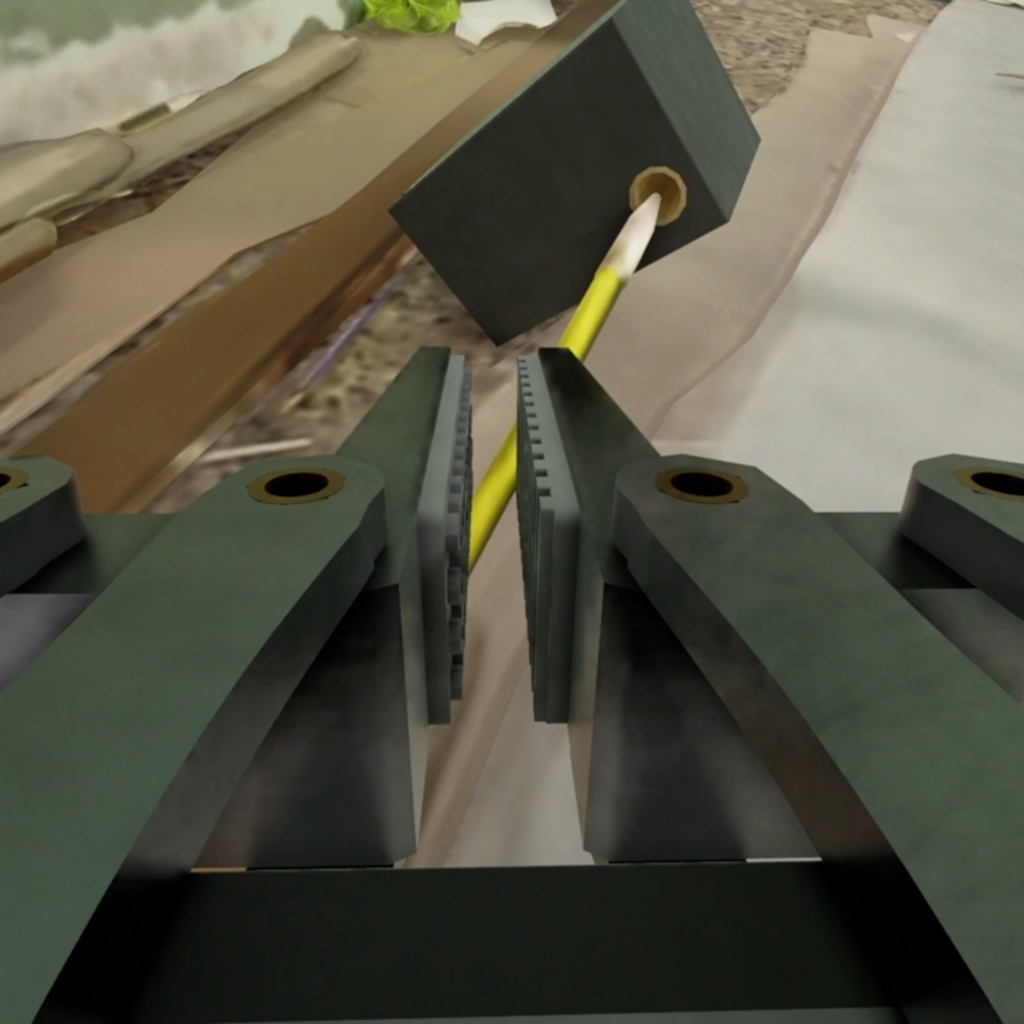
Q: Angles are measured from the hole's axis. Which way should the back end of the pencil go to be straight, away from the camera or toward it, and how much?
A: Toward the camera, 15 degrees.
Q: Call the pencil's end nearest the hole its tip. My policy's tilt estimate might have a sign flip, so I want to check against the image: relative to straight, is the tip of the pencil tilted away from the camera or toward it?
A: The tip is tilted toward the camera.
